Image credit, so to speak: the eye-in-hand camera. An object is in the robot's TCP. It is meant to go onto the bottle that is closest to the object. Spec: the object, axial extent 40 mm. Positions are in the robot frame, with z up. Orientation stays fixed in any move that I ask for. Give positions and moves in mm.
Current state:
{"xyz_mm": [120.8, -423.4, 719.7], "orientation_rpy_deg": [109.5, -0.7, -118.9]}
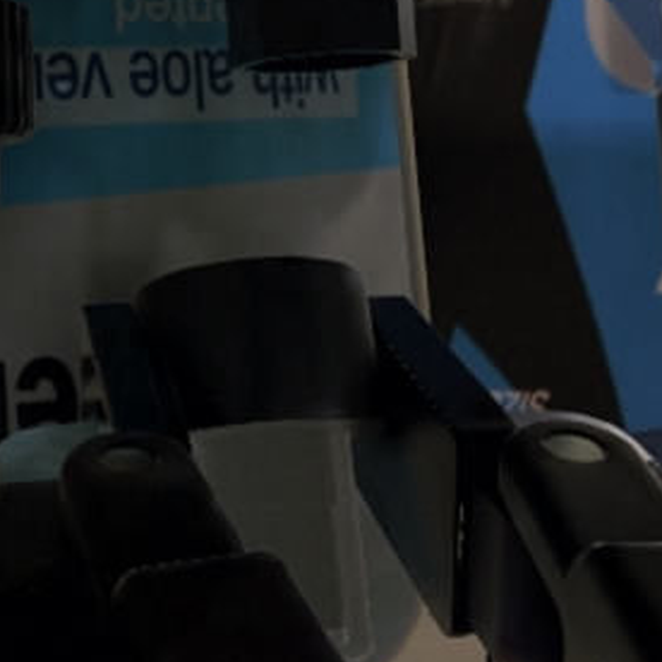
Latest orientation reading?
[109.5, -0.7, -118.9]
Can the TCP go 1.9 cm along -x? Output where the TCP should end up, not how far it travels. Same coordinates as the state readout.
[101.8, -423.4, 719.7]
